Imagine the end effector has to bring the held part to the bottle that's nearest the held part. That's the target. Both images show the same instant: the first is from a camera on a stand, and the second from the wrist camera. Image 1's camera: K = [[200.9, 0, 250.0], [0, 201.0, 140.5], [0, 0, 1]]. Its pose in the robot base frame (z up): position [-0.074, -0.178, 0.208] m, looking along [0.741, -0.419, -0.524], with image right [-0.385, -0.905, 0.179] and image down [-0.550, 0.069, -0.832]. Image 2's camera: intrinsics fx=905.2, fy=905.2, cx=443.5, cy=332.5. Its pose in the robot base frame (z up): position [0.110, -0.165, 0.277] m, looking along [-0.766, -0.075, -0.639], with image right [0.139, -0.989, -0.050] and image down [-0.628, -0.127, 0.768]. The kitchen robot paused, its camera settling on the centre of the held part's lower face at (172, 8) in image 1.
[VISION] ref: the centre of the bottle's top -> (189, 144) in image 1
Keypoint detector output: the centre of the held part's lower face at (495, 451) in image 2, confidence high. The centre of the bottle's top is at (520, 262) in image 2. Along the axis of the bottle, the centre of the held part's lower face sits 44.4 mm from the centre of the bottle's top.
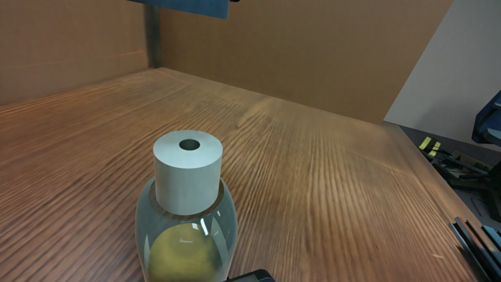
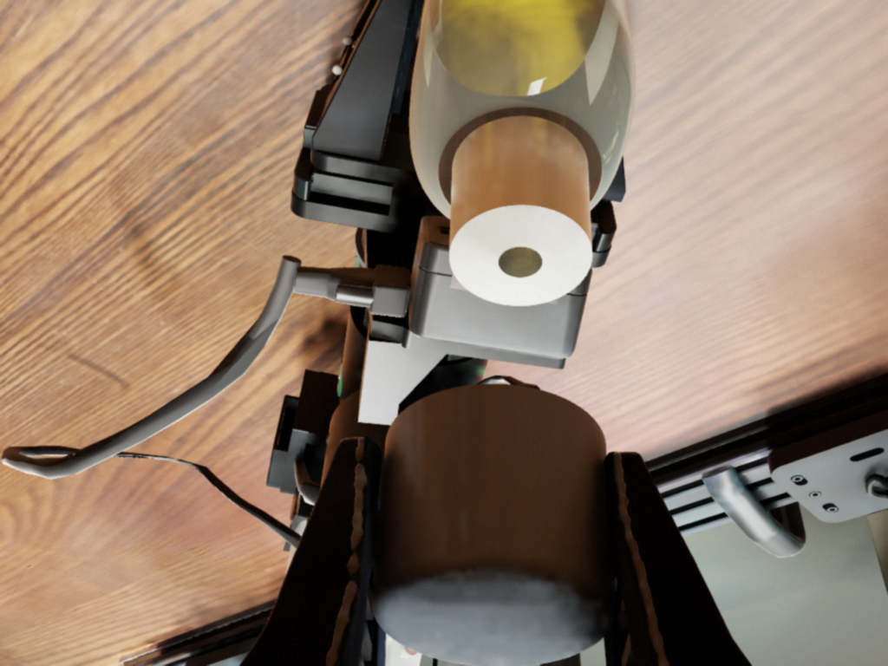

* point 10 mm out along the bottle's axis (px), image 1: (190, 122)
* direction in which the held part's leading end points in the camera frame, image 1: [-0.17, 0.84, 0.51]
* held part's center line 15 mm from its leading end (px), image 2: (493, 544)
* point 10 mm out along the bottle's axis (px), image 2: (520, 303)
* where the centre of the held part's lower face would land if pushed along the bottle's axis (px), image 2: (498, 238)
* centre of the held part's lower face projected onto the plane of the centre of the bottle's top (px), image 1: (174, 138)
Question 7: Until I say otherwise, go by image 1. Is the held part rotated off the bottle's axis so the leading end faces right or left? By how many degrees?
0°
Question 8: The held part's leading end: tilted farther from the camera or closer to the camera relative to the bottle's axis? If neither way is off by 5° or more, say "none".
none
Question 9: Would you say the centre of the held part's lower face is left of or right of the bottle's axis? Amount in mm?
5.6 mm left
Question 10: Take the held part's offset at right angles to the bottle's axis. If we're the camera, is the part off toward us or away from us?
away from us
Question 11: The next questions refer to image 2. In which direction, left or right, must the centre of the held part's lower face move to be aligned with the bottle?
right
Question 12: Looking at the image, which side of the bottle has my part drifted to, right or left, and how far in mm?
Left, 3.9 mm
